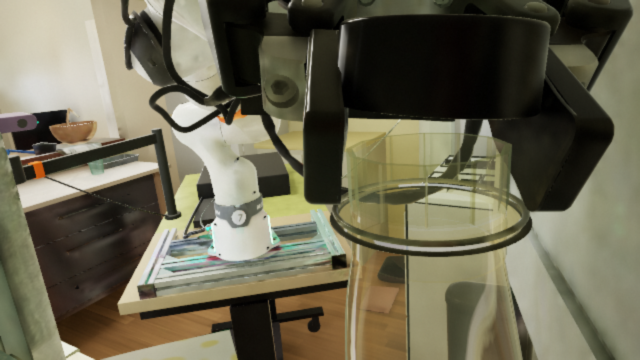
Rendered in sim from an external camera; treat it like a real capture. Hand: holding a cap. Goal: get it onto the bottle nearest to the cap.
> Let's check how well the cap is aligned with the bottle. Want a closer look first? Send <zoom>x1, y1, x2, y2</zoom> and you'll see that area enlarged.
<zoom>330, 0, 640, 310</zoom>
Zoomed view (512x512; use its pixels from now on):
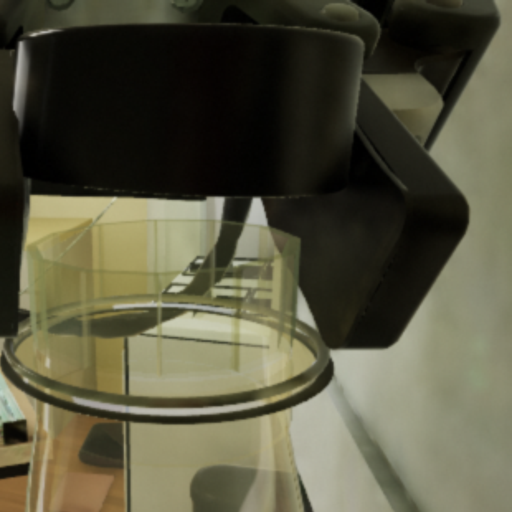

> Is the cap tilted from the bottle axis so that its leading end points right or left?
left

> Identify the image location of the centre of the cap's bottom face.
(165, 175)

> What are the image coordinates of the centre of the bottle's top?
(156, 242)

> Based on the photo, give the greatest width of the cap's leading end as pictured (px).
341

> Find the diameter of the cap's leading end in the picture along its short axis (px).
37

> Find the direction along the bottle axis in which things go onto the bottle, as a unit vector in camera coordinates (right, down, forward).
[0.08, 0.96, 0.27]

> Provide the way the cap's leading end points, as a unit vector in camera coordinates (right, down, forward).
[-0.02, 0.96, 0.29]

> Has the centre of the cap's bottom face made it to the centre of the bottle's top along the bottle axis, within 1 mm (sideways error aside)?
no

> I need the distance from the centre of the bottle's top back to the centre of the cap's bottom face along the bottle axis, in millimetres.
8.9

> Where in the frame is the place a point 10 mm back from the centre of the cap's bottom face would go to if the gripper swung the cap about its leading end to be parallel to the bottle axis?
(165, 92)

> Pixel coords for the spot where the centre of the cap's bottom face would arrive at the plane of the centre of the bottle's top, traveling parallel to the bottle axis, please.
(165, 244)
